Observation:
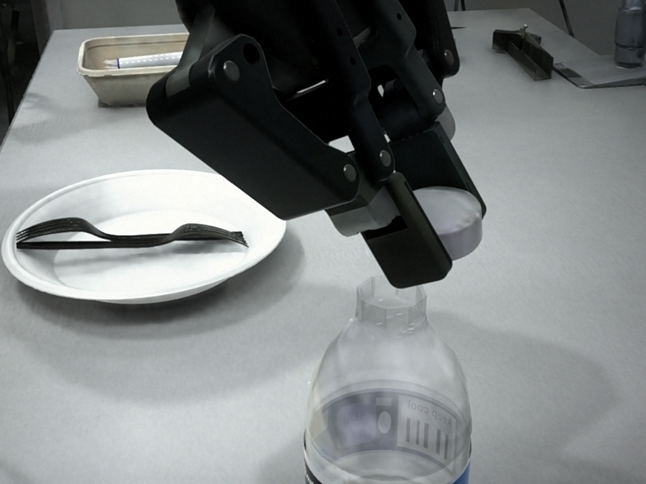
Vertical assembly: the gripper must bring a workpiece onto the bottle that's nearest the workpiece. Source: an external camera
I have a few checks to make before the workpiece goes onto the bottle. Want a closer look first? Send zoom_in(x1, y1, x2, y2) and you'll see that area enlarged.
zoom_in(340, 140, 570, 370)
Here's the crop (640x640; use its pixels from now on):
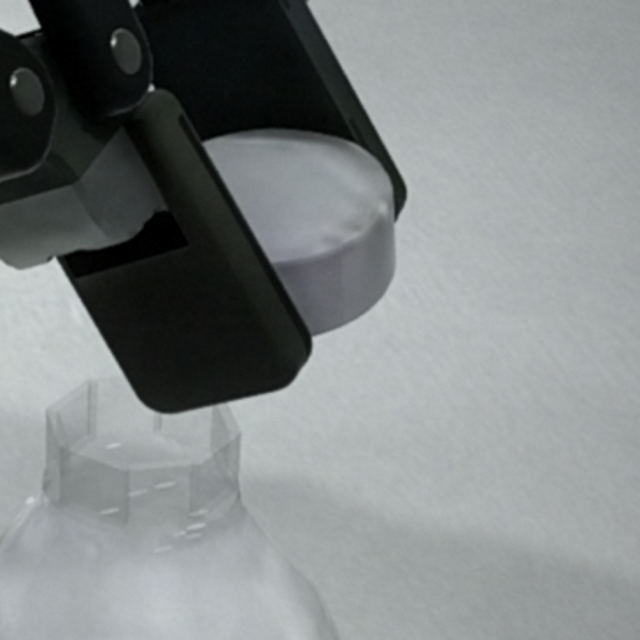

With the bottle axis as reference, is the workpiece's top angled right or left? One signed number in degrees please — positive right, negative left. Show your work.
Bottom at [272, 274]
10 mm back along its center line: [266, 205]
If it were straight, that would be at [275, 199]
The difference has a component of 9.4 px left
At about 8.51 px/mm, that's 9.4 / 8.51 = 1.1 mm
Its top leans asin(1.1 / 10) = 6° that way, so its bottom points right
=> -6

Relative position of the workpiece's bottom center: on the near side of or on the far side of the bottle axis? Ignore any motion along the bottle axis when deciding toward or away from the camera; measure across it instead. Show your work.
Bottom at [272, 274], bottle at [142, 419]
Gap along the axis ≈ 19.3 mm
Pushed straight on, it lands at [264, 413]
Its miss has a component of 12.2 px to the far side
Scale that way ≈ 4.09 px/mm
Offset = 12.2 / 4.09 = 3.0 mm
=> Far side

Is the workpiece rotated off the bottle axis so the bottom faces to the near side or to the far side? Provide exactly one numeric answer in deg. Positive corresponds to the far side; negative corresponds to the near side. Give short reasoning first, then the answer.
Bottom at [272, 274]
10 mm back along its center line: [266, 205]
If it were straight, that would be at [275, 199]
The difference has a component of 4.8 px to the near side
At about 3.64 px/mm, that's 4.8 / 3.64 = 1.3 mm
Its top leans asin(1.3 / 10) = 7° that way, so its bottom points to the far side
=> 7
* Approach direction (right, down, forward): [0.01, 0.89, 0.46]
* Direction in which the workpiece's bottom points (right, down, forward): [0.14, 0.82, 0.56]
